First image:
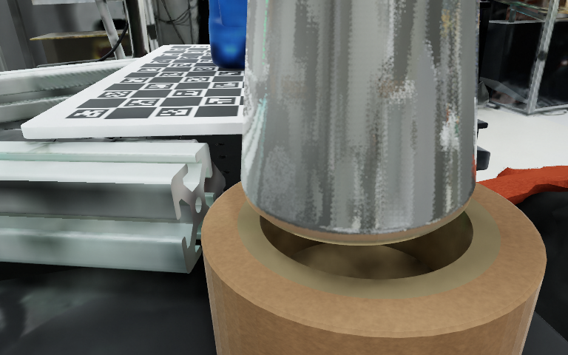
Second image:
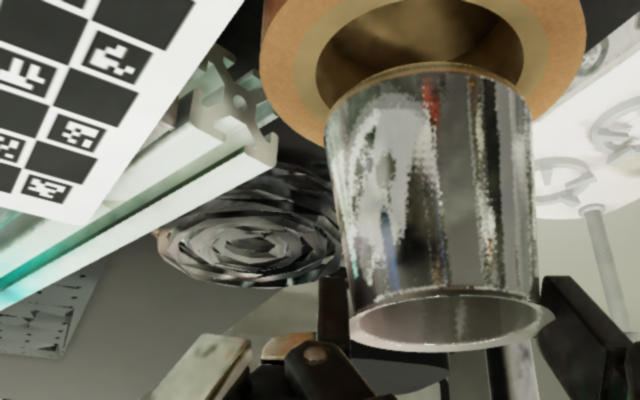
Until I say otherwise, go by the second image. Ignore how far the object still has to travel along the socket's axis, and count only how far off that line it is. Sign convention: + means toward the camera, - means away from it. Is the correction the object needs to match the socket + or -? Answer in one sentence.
The correction is +.

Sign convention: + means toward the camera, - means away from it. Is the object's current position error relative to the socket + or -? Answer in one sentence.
The error is -.

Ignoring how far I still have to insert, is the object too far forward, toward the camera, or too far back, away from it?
It's too far back.

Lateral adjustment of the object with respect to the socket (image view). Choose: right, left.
Left

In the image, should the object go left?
Yes

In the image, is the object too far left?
No

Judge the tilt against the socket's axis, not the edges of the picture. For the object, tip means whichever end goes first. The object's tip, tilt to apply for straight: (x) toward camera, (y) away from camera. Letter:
y

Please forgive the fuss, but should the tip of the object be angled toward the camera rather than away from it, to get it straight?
No

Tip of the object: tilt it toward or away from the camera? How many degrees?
Away, 2°
